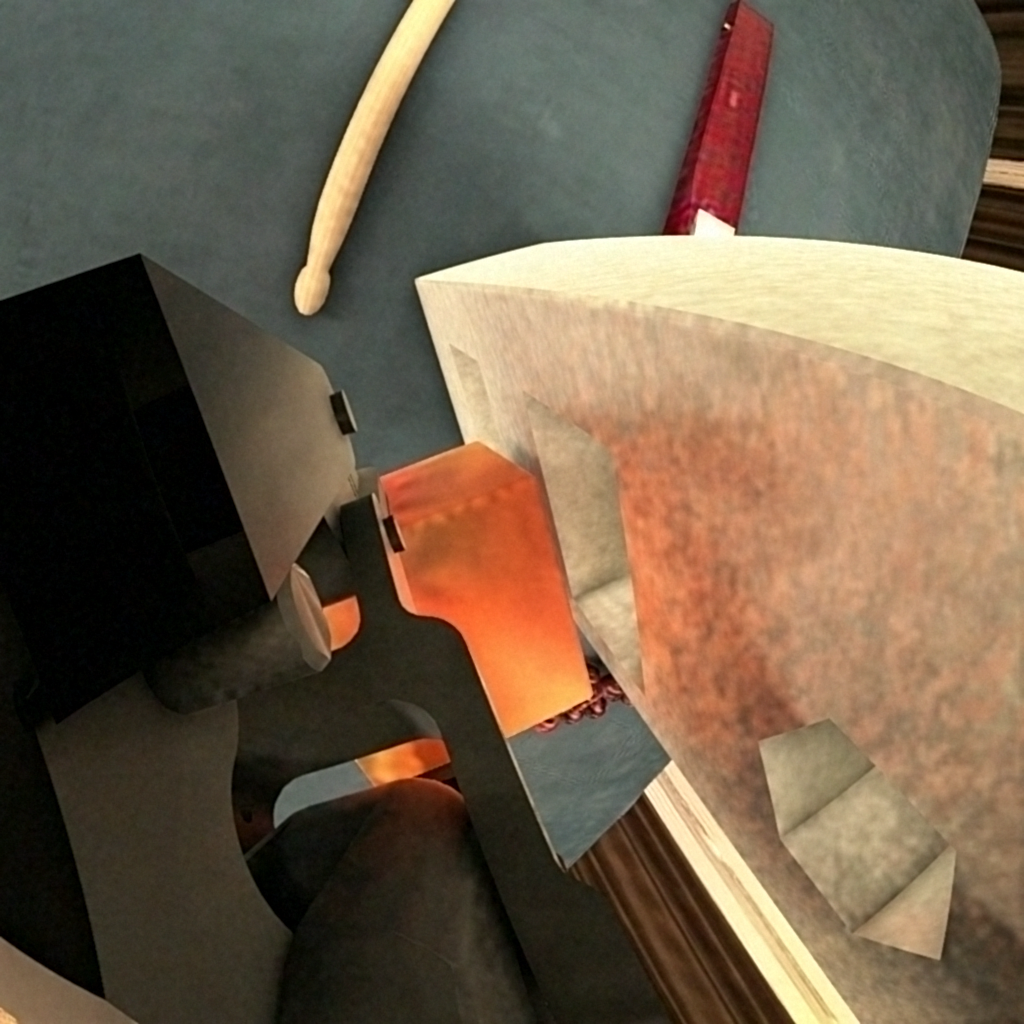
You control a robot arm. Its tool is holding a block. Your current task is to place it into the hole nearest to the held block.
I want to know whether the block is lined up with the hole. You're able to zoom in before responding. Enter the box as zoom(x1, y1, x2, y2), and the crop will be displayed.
zoom(280, 260, 830, 810)
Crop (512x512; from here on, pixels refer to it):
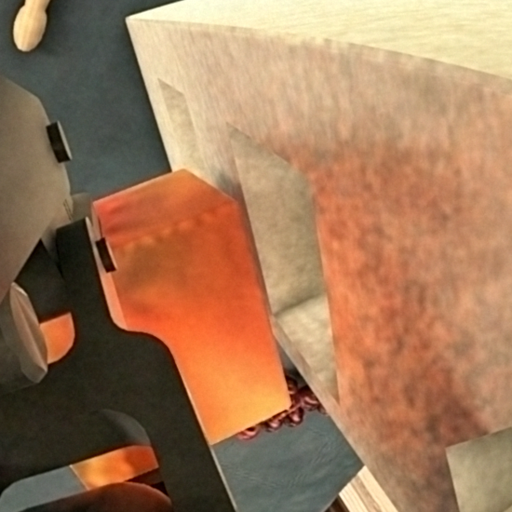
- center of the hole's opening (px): [285, 266]
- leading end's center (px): [240, 285]
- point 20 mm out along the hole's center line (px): [204, 300]
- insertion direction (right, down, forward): [0.92, -0.36, 0.16]
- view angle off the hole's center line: 75 deg
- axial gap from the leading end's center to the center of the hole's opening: 8.8 mm
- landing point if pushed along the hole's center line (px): [271, 272]
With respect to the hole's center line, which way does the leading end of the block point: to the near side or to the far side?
far side
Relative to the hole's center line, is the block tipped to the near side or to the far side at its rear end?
near side
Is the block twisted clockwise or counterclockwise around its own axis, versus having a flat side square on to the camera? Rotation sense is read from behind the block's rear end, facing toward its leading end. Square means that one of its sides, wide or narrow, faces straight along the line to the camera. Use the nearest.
clockwise
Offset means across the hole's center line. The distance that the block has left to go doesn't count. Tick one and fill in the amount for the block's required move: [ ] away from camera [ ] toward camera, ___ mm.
Toward camera, 15.0 mm
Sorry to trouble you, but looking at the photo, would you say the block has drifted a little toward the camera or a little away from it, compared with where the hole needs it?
away
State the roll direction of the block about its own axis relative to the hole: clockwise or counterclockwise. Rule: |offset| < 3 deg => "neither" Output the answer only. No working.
counterclockwise
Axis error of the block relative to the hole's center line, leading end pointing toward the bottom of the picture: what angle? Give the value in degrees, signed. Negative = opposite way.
-2
